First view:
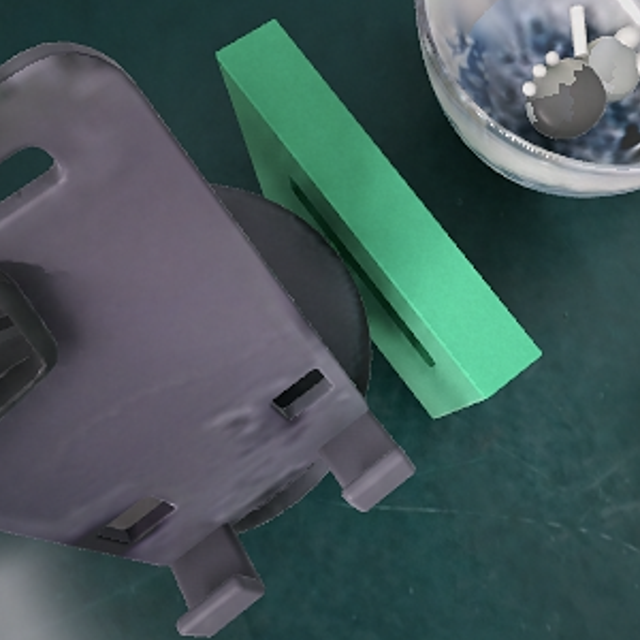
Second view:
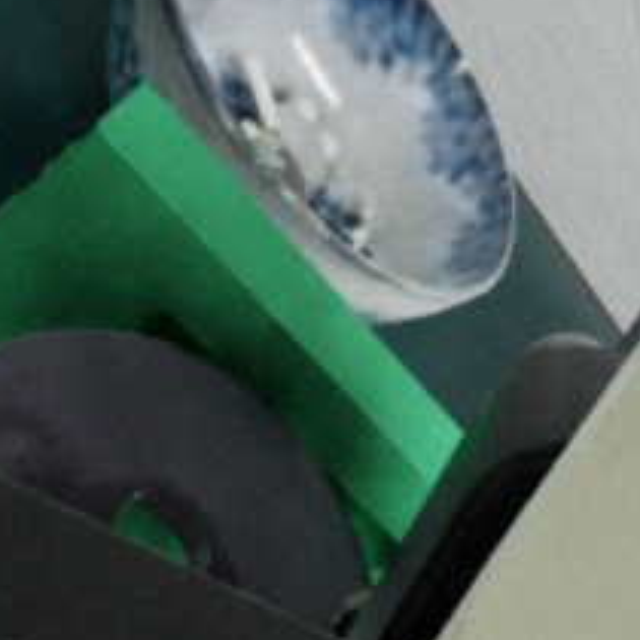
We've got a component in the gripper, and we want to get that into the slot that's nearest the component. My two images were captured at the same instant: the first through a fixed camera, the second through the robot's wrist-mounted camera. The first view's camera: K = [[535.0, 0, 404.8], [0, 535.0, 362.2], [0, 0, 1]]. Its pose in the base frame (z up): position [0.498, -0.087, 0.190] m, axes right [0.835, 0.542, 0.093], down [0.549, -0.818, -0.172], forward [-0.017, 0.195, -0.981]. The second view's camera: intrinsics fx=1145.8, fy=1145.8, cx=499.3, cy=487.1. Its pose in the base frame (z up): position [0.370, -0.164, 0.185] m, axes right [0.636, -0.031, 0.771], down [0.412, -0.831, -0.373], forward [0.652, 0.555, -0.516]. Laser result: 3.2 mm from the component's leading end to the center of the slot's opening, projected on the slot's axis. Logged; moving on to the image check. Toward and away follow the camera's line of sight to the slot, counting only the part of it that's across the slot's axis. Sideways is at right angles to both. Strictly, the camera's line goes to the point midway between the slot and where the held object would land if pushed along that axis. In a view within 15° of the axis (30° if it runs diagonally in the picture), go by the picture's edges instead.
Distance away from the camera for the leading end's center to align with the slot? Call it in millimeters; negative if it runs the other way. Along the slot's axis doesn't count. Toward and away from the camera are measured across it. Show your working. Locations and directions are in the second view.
The second view: leading end at [271, 423], slot at [276, 450]
The first view: leading end at [336, 252], slot at [360, 272]
Let g be the gap along the axis, d the offset away from the second view's camera, and s the offset to the right in the second view
s ≈ -2.8 mm
In the second view it looks -3.7 mm out along the axis: 0.7 g + 0.71 d + 0.01 s = -3.7
In the first view it looks 2.1 mm out along the axis: 0.98 g + 0.16 d - 0.13 s = 2.1
Solving: g = 3.1 mm, d = -8.2 mm
Final answer: 8.2
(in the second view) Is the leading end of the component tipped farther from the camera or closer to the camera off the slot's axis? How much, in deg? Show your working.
Leading end at [271, 423]
20 mm back along its center line: [224, 506]
If it were straight, that would be at [229, 502]
The difference has a component of 5.6 px farther from the camera
At about 4.35 px/mm, that's 5.6 / 4.35 = 1.3 mm
Its back end leans asin(1.3 / 20) = 4° that way, so its leading end points closer to the camera
Final answer: 4° closer
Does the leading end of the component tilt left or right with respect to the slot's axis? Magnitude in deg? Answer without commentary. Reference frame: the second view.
1° right
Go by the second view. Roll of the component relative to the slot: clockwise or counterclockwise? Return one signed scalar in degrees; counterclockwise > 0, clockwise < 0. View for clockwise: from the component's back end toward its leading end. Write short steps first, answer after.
Across its leading end, its midline runs from [225, 376] to [315, 467]
Matched to the slot, that would run from [224, 376] to [316, 467]
So it's rolled about 1° clockwise
Final answer: -1
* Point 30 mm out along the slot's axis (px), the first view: [265, 339]
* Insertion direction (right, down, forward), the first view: [0.79, -0.59, 0.18]
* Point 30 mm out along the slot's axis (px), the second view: [213, 571]
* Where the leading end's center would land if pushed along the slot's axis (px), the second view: [277, 411]
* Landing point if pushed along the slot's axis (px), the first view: [346, 245]
